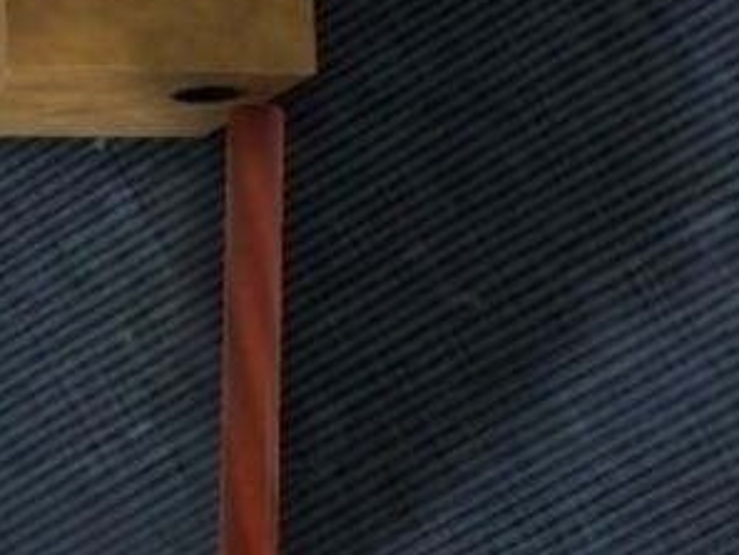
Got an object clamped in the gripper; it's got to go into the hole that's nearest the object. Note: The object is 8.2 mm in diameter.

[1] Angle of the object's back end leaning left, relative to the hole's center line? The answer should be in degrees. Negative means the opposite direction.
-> 4
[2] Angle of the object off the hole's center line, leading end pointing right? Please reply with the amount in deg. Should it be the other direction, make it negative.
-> 4
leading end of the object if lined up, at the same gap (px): (209, 112)
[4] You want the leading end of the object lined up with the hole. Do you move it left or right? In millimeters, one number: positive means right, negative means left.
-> -7
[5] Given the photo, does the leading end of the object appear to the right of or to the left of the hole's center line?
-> right
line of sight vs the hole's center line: 78°
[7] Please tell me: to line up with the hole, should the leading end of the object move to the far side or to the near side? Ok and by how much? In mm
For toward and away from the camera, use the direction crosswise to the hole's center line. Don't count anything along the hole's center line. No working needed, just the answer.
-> 1 mm to the near side
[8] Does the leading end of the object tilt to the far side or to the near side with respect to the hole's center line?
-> far side
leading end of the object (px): (255, 110)
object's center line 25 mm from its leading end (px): (252, 275)
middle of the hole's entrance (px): (208, 95)
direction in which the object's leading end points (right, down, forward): [0.03, -0.99, 0.10]
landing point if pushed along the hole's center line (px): (254, 92)
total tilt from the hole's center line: 6°
